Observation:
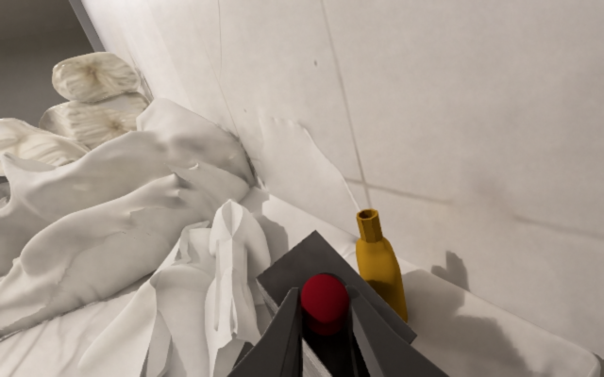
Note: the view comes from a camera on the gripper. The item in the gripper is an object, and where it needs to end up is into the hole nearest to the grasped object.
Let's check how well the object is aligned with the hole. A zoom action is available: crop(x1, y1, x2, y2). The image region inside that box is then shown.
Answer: crop(260, 237, 400, 377)
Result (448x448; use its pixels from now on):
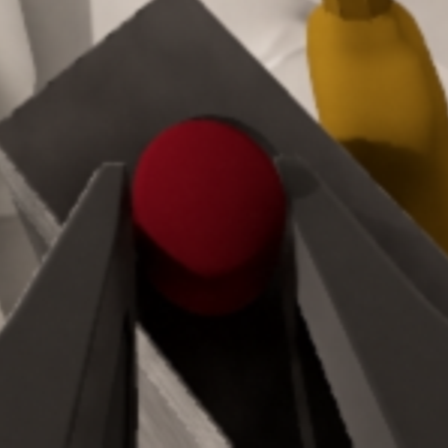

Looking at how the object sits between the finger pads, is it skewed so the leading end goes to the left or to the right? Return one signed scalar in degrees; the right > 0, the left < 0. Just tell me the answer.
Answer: -5

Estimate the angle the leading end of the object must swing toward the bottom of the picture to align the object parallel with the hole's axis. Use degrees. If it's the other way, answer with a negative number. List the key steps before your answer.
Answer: Leading end at (204, 233)
20 mm back along its center line: (222, 202)
If it were straight, that would be at (224, 196)
The difference has a component of 5.9 px toward the bottom of the picture
At about 10.33 px/mm, that's 5.9 / 10.33 = 0.6 mm
Its tail end leans asin(0.6 / 20) = 2° that way, so its leading end points toward the top of the picture
=> 2

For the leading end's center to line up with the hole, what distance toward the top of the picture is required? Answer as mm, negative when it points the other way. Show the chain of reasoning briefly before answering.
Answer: Leading end at (204, 233), hole at (217, 192)
Gap along the axis ≈ 3.3 mm
Pushed straight in, it lands at (201, 238)
Its miss has a component of 45.6 px toward the bottom of the picture
Scale that way ≈ 8.47 px/mm
Offset = 45.6 / 8.47 = 5.4 mm
=> 5.4

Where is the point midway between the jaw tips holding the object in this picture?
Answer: (202, 201)

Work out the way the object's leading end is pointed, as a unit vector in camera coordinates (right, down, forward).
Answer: [-0.03, 0.52, 0.85]
